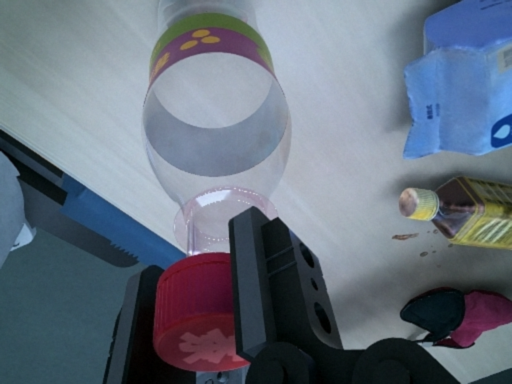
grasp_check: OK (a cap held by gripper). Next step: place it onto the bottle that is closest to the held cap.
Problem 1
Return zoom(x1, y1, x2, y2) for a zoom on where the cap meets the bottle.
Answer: zoom(120, 184, 320, 384)
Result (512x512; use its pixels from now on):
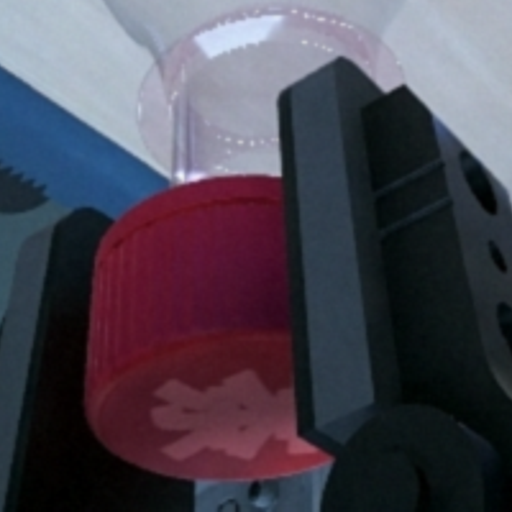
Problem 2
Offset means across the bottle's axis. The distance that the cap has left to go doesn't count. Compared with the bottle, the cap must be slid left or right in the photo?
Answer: Right
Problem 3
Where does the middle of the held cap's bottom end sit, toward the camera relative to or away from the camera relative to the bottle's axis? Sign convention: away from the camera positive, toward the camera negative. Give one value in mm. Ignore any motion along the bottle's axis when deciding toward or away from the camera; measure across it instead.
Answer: -2.9
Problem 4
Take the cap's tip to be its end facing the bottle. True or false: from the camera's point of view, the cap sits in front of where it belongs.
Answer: True
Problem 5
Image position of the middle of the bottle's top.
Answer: [284, 212]
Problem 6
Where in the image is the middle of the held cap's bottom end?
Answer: [242, 265]
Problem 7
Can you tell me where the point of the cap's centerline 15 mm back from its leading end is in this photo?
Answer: [245, 404]
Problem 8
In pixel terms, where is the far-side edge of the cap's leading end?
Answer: [250, 340]
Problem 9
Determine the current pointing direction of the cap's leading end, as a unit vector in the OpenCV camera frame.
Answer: [-0.10, -0.67, 0.74]
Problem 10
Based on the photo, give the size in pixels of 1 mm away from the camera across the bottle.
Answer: 5.6
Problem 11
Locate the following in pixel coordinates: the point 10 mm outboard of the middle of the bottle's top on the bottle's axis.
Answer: [291, 289]
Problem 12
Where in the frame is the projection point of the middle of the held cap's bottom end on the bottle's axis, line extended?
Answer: [290, 276]
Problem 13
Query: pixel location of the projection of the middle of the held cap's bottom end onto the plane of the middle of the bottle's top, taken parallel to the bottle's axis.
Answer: [238, 200]
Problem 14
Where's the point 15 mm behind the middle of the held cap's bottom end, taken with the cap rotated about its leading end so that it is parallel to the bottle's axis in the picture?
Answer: [249, 403]
